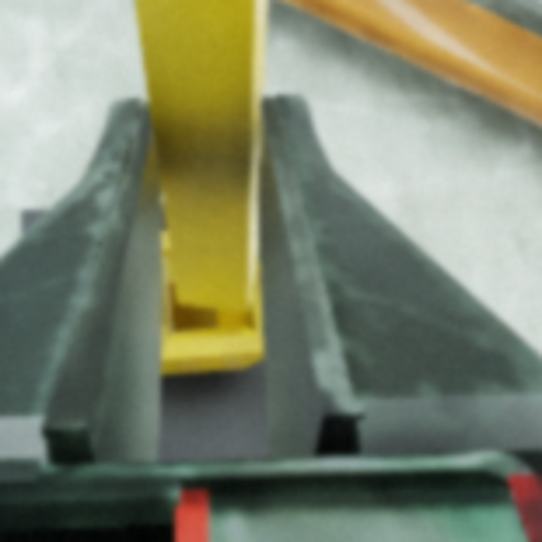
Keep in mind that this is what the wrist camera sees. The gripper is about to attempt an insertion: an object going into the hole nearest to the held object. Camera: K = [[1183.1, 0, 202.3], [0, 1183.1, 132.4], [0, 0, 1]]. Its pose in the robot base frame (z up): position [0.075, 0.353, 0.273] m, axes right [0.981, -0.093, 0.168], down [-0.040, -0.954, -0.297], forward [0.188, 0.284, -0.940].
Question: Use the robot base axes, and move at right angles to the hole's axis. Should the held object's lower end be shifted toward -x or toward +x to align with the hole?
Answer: -x

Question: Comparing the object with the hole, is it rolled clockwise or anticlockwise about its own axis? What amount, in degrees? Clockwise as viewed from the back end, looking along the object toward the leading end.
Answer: Clockwise, 14.6°

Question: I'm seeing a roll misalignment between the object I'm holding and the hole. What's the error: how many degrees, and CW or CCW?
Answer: 14.6° CW
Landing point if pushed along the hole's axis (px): (214, 283)

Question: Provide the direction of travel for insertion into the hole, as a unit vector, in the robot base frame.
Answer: [0.00, 0.00, -1.00]
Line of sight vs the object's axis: 19.7°

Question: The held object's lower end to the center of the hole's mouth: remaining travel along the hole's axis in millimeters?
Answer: Can't tell exactly when looking along the axis: roughly 0 to 13 mm. A look from the side would settle it.
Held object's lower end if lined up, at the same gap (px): (211, 287)
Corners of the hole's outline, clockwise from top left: (162, 252), (244, 247), (253, 330), (169, 336)

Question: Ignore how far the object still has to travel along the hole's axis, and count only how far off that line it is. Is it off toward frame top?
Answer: Yes

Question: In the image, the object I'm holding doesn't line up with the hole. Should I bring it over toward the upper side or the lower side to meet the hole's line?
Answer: lower

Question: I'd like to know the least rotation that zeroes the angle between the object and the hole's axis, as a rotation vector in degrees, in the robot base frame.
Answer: [10, 10, 0]

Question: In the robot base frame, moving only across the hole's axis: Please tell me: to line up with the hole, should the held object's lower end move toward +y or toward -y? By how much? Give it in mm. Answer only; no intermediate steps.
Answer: -y, 2 mm

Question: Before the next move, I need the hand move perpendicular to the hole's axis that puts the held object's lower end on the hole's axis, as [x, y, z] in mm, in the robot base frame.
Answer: [-1.6, -1.5, 0.0]
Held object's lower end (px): (218, 279)
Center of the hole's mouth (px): (207, 291)
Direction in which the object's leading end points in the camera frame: [0.03, 0.45, 0.89]

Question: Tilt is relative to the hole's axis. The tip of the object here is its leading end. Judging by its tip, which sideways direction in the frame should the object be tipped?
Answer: Left

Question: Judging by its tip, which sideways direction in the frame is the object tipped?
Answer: Right

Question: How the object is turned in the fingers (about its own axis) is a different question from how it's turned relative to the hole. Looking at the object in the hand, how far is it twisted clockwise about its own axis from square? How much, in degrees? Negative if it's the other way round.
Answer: 9.8

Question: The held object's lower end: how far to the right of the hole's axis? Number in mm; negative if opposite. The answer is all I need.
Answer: 1

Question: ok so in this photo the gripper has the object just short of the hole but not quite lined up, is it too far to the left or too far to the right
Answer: too far to the right

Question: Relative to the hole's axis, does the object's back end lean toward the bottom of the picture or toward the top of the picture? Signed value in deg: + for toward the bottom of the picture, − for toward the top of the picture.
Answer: -9.2
